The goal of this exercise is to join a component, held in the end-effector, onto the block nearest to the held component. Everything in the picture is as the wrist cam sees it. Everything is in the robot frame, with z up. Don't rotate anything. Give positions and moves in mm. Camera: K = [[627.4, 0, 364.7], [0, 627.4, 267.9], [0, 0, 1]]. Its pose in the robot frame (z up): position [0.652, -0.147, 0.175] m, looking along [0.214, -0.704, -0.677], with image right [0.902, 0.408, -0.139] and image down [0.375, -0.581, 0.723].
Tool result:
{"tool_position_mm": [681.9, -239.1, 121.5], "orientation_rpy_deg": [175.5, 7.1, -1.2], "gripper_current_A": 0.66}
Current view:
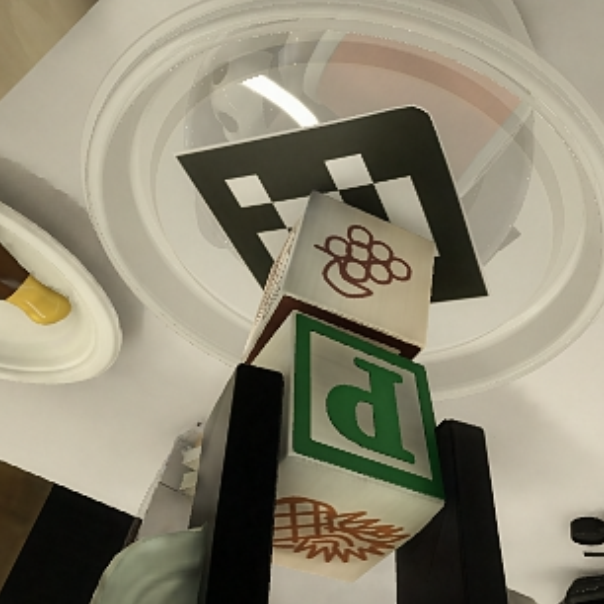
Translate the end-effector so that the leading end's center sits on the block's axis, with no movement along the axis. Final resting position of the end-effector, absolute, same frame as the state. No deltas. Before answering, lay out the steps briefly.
Now at [681.9, -239.1, 121.5]
Move by [-0.2, 0.2, 0.0]
x: 681.9 - 0.2 = 681.7
y: -239.1 + 0.2 = -238.9
z: 121.5 + 0.0 = 121.5
Final answer: [681.7, -238.9, 121.5]
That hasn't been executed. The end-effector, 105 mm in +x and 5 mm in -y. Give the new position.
[786.9, -244.1, 121.5]
